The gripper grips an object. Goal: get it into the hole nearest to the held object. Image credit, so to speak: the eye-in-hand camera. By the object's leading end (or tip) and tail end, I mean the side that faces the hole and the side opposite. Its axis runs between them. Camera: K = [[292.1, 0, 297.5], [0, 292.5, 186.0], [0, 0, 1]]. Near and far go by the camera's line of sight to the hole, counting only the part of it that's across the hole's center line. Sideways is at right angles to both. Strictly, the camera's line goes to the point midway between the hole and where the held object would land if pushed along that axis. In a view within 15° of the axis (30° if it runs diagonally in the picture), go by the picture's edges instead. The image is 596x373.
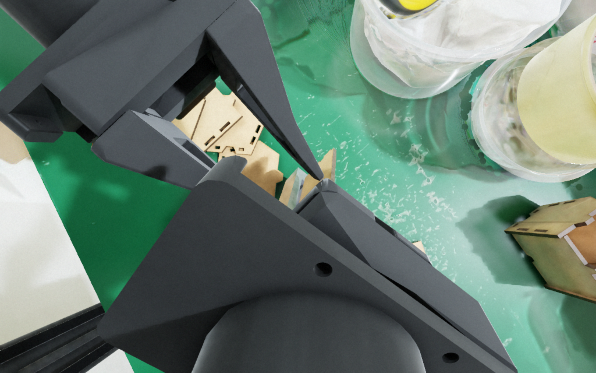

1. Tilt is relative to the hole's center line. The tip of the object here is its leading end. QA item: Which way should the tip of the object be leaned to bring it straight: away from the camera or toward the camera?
The tip should be leaned 3.3° toward the camera.
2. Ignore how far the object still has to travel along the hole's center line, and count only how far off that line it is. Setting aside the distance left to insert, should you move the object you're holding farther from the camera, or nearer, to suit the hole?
Farther
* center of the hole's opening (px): (300, 200)
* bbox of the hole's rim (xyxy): [291, 179, 306, 228]
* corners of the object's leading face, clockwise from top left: (305, 177), (308, 179), (298, 225), (294, 222)
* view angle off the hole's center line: 63.1 deg
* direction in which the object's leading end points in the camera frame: [-0.61, 0.64, 0.48]
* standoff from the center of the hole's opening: 6 mm
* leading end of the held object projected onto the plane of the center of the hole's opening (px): (296, 204)
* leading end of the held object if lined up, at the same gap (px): (305, 195)
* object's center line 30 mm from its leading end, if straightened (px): (332, 166)
